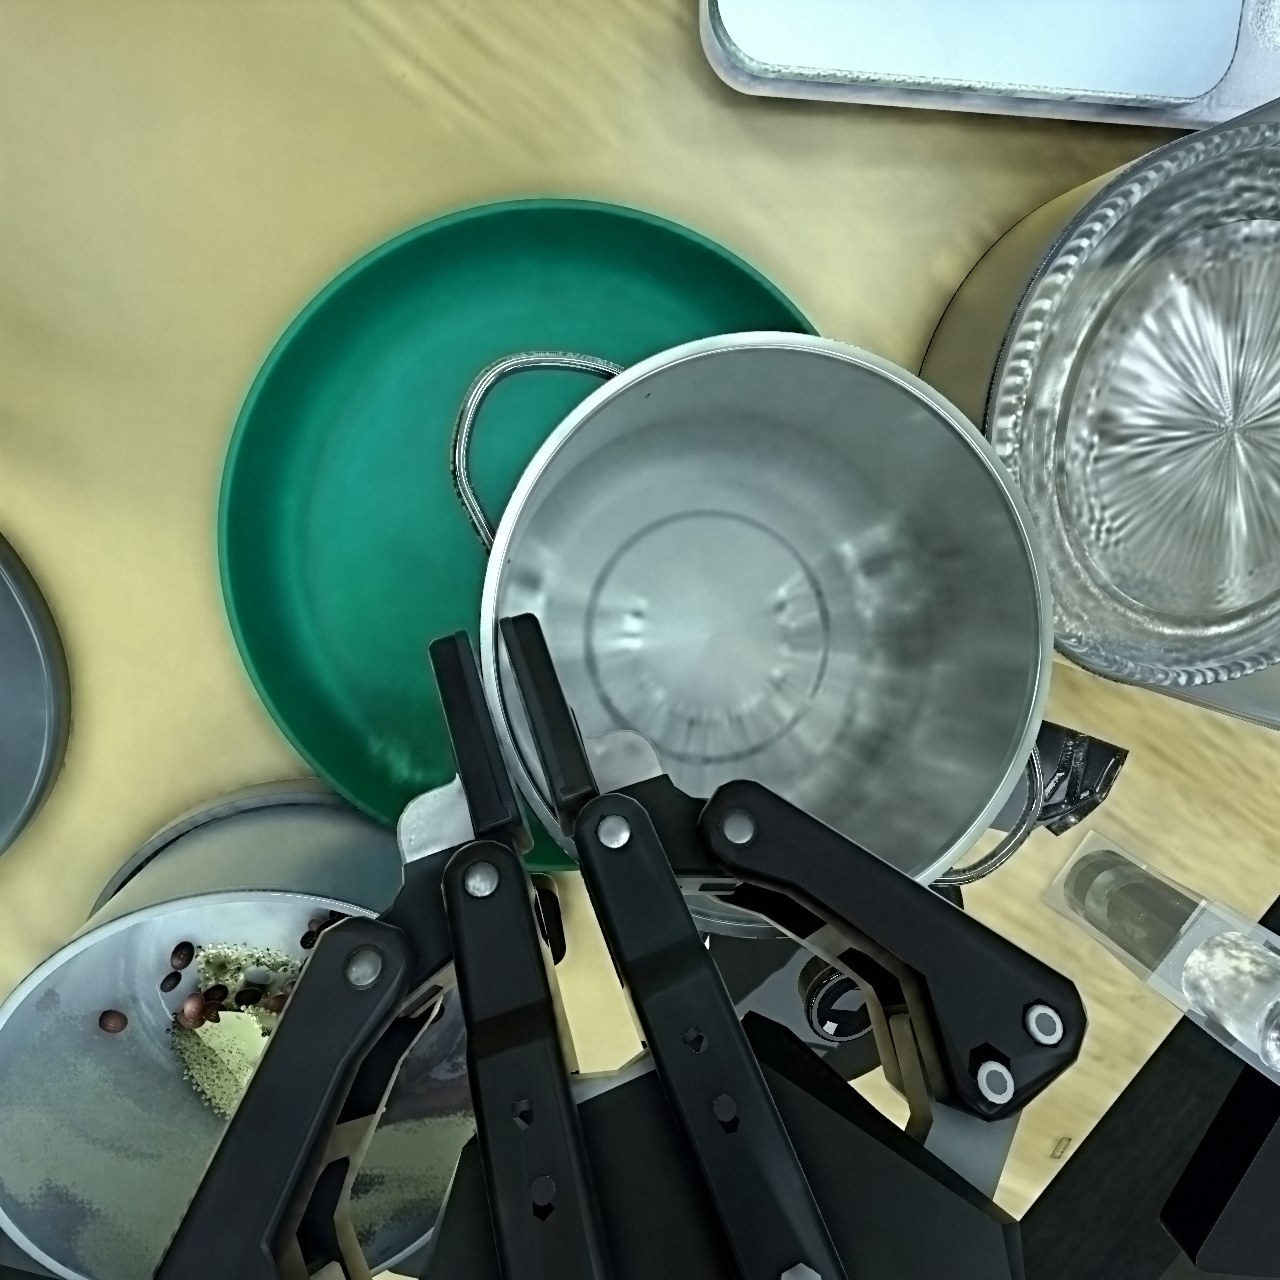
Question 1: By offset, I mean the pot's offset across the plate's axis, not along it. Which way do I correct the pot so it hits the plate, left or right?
left
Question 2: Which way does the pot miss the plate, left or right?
right
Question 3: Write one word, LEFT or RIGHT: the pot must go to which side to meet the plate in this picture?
LEFT
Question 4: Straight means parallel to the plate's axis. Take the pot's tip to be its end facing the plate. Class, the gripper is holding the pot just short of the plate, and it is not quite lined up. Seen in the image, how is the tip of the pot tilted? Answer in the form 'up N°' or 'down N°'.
down 13°
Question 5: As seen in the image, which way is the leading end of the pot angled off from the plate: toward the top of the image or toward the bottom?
bottom
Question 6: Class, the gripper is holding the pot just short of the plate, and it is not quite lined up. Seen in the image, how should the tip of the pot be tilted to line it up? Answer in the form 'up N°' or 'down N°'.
up 13°
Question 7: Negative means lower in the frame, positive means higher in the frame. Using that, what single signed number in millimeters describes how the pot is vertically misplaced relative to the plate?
-17 mm
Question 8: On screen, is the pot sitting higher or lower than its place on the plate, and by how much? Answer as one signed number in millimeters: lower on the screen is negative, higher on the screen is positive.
-17 mm
